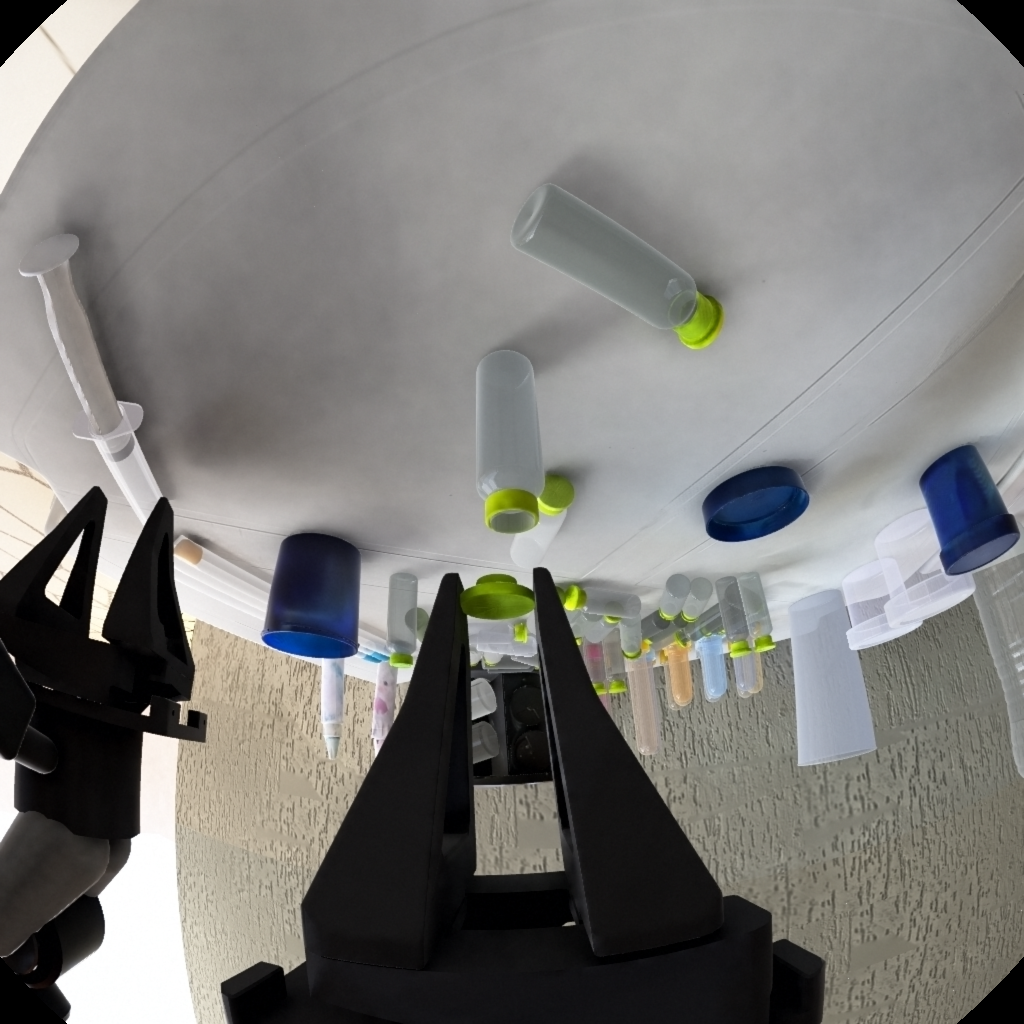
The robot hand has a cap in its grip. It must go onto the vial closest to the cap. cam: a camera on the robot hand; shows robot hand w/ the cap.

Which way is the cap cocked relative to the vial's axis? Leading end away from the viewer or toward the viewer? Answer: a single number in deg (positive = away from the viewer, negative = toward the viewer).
2
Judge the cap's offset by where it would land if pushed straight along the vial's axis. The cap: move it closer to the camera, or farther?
Farther
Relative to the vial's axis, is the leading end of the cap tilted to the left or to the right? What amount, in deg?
0°
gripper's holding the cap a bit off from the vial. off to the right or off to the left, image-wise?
to the left
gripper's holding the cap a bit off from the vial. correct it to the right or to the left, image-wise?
to the right
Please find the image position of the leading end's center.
[496, 581]
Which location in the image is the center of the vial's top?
[512, 521]
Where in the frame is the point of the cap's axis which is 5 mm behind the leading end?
[497, 601]
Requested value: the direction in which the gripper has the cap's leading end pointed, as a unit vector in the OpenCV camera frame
[-0.05, -0.85, 0.53]
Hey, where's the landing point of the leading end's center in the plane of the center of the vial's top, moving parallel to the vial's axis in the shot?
[493, 512]
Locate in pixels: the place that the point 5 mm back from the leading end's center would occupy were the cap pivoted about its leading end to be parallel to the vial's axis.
[497, 601]
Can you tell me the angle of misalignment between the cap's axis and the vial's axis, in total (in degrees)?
2
